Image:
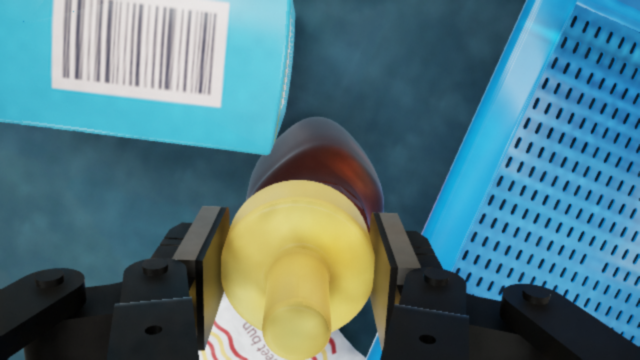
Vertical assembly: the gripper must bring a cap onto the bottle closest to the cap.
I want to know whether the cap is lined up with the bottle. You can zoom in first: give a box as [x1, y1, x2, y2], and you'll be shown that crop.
[120, 80, 390, 350]
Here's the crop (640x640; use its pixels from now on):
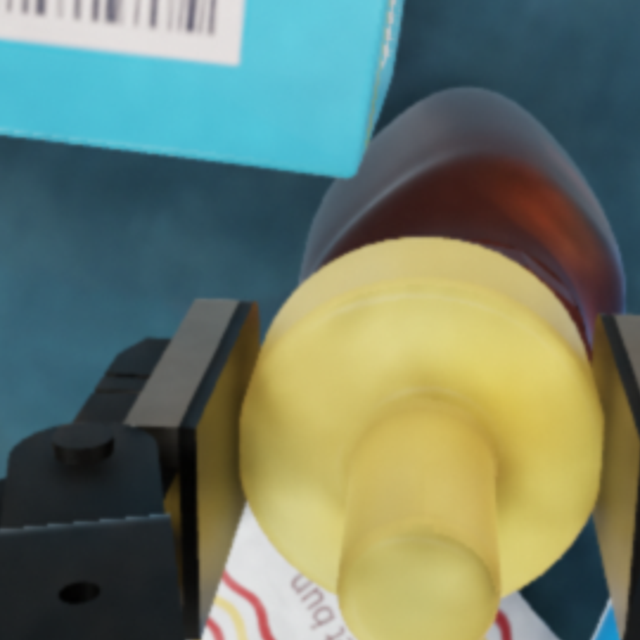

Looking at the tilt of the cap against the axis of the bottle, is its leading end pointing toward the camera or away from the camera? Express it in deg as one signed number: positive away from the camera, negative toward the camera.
-6

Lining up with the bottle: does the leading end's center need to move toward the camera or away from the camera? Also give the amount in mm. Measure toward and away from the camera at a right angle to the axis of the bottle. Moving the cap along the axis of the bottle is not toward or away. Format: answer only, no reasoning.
away, 5 mm

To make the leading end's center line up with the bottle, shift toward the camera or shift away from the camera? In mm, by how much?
away, 5 mm

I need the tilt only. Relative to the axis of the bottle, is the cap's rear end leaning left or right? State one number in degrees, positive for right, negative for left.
-1

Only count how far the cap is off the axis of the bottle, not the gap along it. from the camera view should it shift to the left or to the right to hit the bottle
to the right

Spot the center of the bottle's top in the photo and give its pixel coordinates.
[471, 378]

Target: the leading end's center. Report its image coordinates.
[423, 396]

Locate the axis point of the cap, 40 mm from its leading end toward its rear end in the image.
[419, 573]

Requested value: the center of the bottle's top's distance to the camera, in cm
18.5 cm

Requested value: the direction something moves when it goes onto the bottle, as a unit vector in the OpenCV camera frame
[-0.04, -0.19, 0.98]

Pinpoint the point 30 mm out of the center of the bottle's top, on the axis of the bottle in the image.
[481, 455]

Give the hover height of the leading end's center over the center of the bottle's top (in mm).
22 mm

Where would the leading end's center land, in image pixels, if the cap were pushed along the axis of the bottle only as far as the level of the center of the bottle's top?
[423, 347]

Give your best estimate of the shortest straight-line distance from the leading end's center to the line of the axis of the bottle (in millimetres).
8 mm
